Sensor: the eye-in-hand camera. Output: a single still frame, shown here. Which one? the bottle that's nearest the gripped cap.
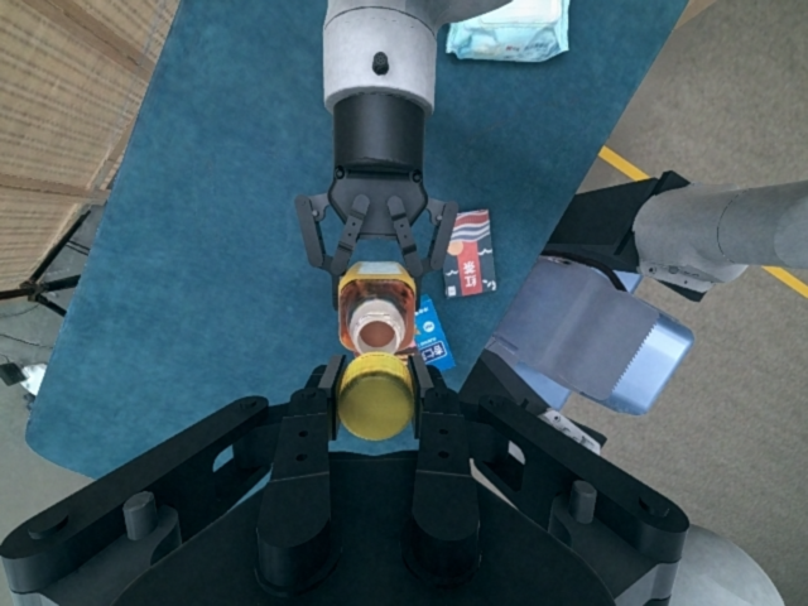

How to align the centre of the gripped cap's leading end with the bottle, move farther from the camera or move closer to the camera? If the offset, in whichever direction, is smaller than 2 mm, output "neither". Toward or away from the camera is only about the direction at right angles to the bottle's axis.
closer
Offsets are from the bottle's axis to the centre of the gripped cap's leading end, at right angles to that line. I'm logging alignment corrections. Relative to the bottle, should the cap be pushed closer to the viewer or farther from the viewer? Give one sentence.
It should be pushed closer to the viewer.
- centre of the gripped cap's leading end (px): [377, 381]
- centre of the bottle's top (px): [377, 339]
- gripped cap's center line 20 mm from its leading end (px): [376, 407]
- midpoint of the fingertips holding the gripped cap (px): [377, 379]
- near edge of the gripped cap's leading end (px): [377, 350]
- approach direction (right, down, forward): [-0.08, -0.20, 0.98]
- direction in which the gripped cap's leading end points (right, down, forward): [-0.07, -0.28, 0.96]
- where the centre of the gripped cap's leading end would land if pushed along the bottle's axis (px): [377, 356]
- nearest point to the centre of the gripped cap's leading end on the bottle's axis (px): [377, 362]
